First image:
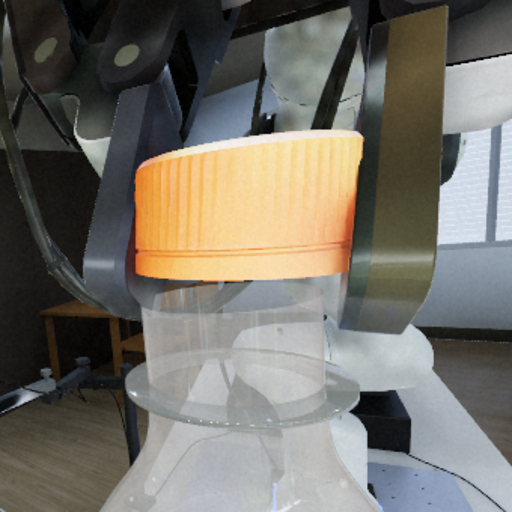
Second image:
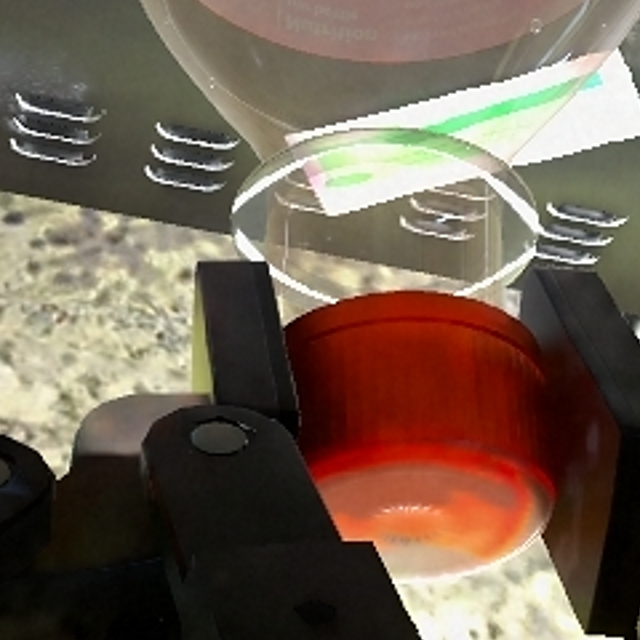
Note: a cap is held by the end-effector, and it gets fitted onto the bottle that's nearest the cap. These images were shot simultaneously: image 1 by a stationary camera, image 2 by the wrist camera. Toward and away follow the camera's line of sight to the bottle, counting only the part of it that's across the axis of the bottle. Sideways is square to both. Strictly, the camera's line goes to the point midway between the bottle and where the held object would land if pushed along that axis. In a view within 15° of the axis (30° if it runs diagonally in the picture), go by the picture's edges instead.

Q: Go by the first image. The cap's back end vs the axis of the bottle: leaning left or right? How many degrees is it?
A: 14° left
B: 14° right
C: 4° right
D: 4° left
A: C
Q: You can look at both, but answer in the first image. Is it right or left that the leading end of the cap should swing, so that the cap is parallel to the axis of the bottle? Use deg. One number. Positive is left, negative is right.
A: -4
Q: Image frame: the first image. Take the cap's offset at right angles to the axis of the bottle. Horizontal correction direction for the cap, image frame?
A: left
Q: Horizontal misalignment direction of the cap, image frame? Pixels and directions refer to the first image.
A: right
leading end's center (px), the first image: [234, 267]
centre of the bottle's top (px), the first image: [228, 374]
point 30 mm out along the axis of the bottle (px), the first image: [218, 186]
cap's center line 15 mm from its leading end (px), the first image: [238, 165]
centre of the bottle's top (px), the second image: [382, 239]
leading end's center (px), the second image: [395, 376]
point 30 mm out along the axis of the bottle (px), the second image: [377, 483]
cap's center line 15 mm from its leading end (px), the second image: [405, 506]
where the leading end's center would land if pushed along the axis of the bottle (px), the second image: [398, 239]
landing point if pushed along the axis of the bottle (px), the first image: [240, 374]
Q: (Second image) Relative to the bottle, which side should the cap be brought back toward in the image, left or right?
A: Left
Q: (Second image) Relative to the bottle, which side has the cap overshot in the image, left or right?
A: Right
